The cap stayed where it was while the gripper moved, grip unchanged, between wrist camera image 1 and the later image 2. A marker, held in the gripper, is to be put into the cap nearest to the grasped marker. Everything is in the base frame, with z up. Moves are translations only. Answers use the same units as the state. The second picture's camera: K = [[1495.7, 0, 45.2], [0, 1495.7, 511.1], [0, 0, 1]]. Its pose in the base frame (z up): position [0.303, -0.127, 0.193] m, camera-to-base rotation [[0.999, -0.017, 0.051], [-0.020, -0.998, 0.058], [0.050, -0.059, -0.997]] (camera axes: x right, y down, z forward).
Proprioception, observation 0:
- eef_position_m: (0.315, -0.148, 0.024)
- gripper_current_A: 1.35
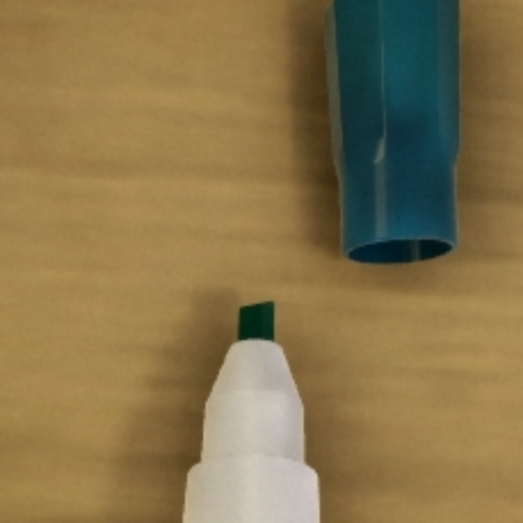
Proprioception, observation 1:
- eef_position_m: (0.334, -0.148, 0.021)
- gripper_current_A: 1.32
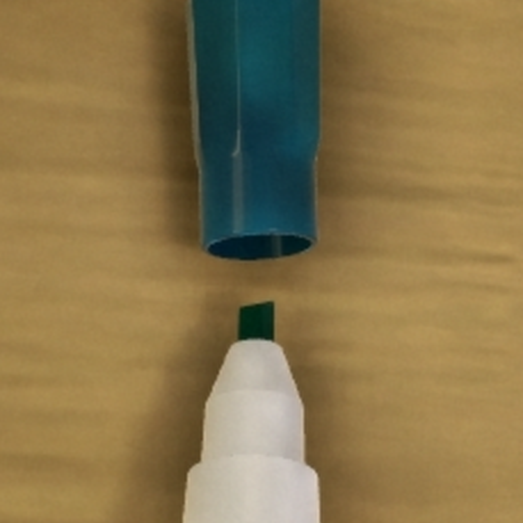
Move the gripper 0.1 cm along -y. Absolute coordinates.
(0.334, -0.149, 0.021)

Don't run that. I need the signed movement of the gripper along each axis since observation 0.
(0.019, 0.000, -0.003)

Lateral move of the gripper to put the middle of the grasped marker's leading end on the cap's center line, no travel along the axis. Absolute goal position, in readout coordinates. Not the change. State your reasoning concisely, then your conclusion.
Now at (0.334, -0.148, 0.021)
Move by (0.000, 0.000, 0.003)
x: 0.334 + 0.000 = 0.334
y: -0.148 + 0.000 = -0.148
z: 0.021 + 0.003 = 0.024
Answer: (0.334, -0.148, 0.024)
